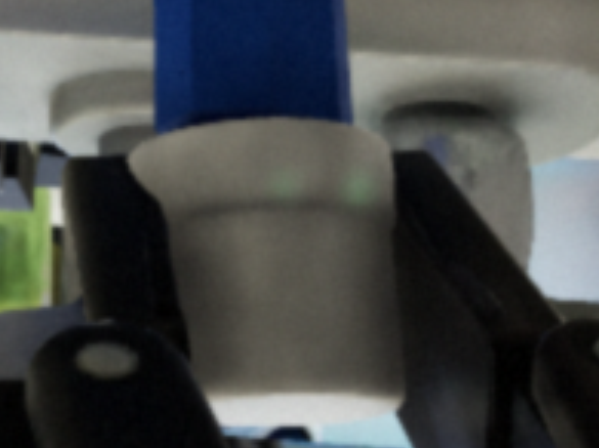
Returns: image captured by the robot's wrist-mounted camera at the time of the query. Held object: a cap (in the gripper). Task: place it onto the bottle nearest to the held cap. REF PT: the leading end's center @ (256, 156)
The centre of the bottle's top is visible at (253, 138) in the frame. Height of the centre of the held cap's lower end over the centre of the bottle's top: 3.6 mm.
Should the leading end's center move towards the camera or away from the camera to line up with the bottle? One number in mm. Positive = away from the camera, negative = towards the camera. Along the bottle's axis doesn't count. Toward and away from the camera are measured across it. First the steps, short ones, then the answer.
Leading end at (256, 156), bottle at (253, 138)
Gap along the axis ≈ 3.6 mm
Pushed straight on, it lands at (254, 119)
Its miss has a component of 18.3 px towards the camera
Scale that way ≈ 3.09 px/mm
Offset = 18.3 / 3.09 = 5.9 mm
So: 5.9
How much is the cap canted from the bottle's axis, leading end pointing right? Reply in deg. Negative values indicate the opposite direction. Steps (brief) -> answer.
Leading end at (256, 156)
20 mm back along its center line: (281, 375)
If it were straight, that would be at (265, 375)
The difference has a component of 16.1 px right
At about 11.23 px/mm, that's 16.1 / 11.23 = 1.4 mm
Its tail end leans asin(1.4 / 20) = 4° that way, so its leading end points left
So: -4
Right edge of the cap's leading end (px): (389, 149)
